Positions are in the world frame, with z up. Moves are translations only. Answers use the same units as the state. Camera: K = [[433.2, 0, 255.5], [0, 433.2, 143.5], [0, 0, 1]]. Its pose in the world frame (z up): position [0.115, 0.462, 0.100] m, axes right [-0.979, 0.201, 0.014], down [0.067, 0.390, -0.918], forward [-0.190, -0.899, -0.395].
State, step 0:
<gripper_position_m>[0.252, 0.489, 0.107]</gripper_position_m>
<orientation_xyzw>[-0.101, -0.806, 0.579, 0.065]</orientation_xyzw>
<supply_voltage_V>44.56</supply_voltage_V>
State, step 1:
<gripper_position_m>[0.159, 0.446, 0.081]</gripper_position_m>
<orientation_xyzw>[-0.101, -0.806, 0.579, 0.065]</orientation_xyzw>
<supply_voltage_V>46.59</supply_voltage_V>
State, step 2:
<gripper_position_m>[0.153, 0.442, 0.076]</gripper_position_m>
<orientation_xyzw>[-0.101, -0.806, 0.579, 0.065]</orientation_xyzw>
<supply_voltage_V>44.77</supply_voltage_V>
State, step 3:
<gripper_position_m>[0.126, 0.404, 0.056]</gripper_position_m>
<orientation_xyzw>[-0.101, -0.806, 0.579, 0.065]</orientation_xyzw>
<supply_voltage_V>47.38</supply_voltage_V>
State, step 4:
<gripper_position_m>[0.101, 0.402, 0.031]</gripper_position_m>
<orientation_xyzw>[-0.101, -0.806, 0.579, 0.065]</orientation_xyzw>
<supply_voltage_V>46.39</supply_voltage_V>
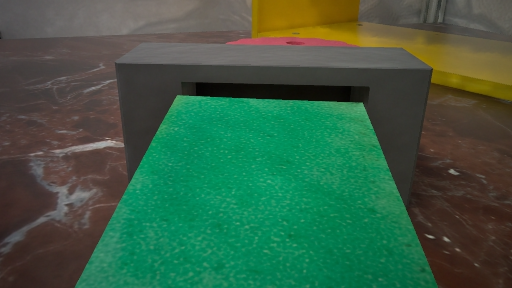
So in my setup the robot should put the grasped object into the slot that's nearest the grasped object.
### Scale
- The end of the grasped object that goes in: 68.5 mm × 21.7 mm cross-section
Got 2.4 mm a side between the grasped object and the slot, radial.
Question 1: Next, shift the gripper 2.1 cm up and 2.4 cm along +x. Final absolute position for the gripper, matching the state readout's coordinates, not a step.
[0.125, 0.402, 0.052]
